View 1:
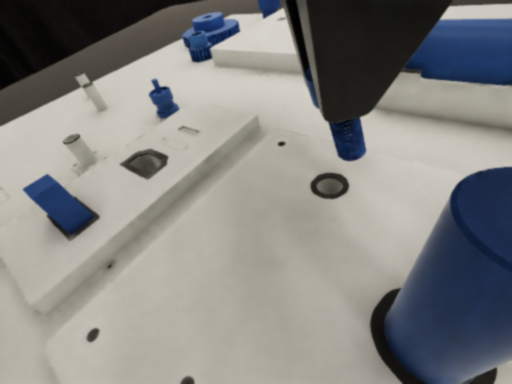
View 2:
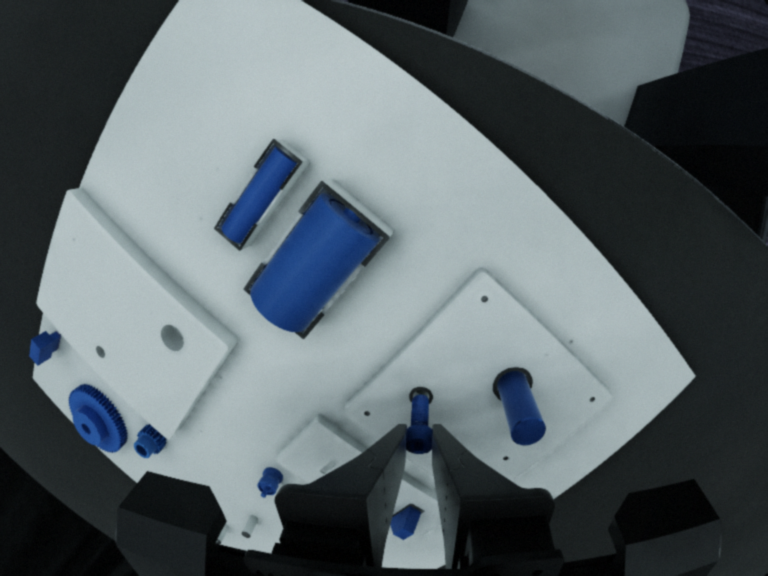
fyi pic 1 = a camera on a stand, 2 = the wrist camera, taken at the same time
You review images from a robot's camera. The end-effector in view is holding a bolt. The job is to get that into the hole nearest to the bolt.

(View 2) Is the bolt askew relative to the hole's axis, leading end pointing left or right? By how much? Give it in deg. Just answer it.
Left, 1 deg
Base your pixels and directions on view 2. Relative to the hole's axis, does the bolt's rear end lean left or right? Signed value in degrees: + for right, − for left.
1
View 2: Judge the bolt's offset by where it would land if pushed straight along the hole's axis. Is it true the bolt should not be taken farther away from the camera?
No
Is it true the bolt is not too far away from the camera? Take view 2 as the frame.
Yes
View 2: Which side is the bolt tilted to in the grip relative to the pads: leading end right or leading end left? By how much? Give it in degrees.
0 deg
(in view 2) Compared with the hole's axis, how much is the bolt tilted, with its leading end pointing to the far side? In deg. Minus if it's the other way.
-15
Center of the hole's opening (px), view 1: [329, 185]
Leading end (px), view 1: [351, 152]
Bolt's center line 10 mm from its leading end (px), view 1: [345, 126]
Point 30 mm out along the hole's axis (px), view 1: [331, 104]
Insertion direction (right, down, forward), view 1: [0.18, 0.69, 0.70]
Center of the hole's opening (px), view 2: [421, 396]
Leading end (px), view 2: [420, 400]
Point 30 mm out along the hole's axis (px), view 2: [419, 431]
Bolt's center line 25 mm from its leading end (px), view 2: [419, 440]
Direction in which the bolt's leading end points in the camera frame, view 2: [0.08, -0.53, 0.84]
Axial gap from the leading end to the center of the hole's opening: 12.7 mm
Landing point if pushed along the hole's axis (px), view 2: [421, 386]
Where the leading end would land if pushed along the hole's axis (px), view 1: [348, 181]
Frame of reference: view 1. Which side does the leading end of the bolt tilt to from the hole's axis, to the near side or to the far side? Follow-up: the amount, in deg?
Far side, 6 deg
